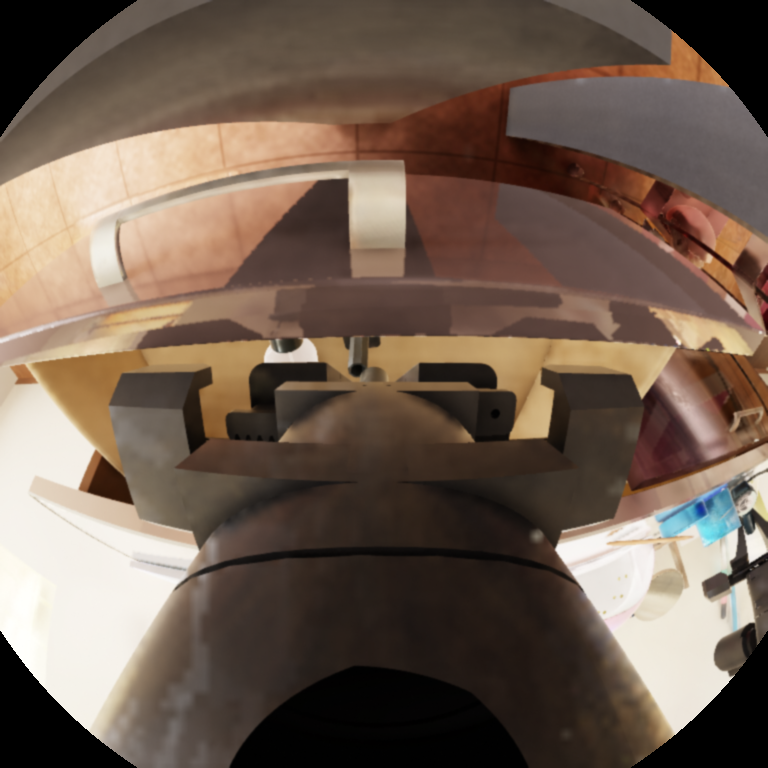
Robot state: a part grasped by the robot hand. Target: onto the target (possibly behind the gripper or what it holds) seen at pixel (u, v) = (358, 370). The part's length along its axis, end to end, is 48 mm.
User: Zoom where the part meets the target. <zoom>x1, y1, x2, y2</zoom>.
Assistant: <zoom>330, 320, 430, 420</zoom>
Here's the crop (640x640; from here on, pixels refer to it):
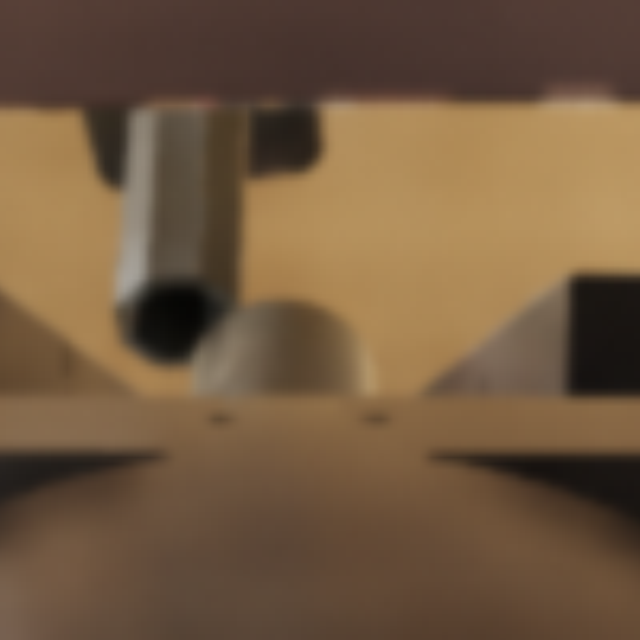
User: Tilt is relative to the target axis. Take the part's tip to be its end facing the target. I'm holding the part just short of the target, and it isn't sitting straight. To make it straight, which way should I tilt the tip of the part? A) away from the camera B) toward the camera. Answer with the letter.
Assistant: B
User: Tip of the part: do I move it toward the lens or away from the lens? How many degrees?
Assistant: Toward the lens, 12°
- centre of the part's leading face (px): (282, 377)
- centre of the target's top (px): (179, 323)
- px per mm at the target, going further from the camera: 7.5
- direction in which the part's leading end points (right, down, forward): [-0.02, -0.56, 0.83]
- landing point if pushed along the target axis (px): (282, 324)
